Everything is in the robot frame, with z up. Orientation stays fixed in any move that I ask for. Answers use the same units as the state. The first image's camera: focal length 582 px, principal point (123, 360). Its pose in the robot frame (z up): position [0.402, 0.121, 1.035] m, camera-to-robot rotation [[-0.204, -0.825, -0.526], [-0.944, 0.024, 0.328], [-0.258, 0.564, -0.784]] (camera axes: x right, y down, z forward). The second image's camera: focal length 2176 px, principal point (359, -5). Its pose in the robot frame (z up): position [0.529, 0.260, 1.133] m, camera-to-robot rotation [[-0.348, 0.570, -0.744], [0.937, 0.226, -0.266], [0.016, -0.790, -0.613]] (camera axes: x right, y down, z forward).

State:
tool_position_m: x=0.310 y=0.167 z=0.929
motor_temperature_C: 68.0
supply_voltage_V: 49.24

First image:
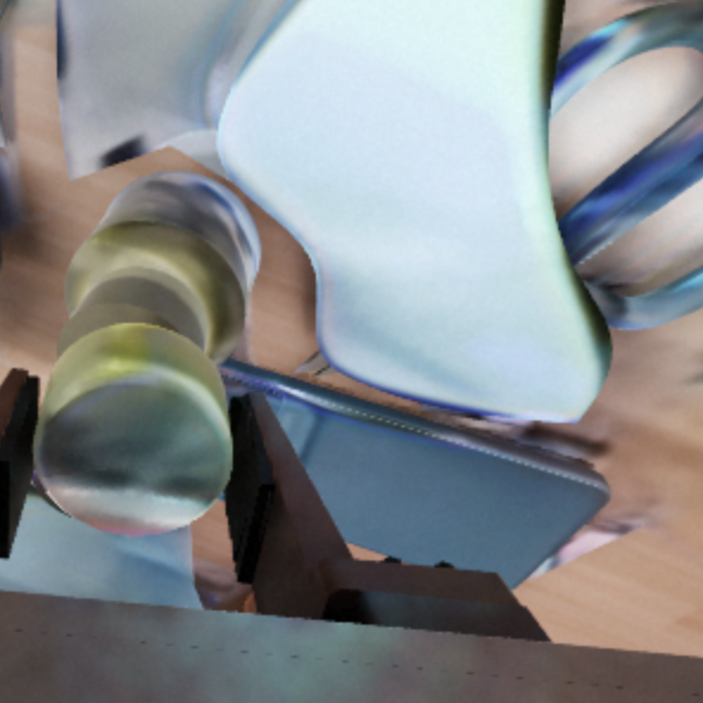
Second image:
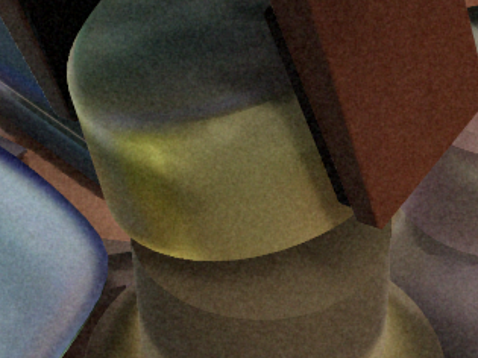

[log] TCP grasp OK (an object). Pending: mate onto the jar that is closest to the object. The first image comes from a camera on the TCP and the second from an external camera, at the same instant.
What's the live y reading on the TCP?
0.167 m

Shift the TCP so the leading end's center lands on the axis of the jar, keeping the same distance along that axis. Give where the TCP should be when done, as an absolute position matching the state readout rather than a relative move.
x=0.318 y=0.170 z=0.929

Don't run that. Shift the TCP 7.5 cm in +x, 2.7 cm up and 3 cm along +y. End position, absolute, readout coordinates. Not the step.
x=0.385 y=0.197 z=0.956
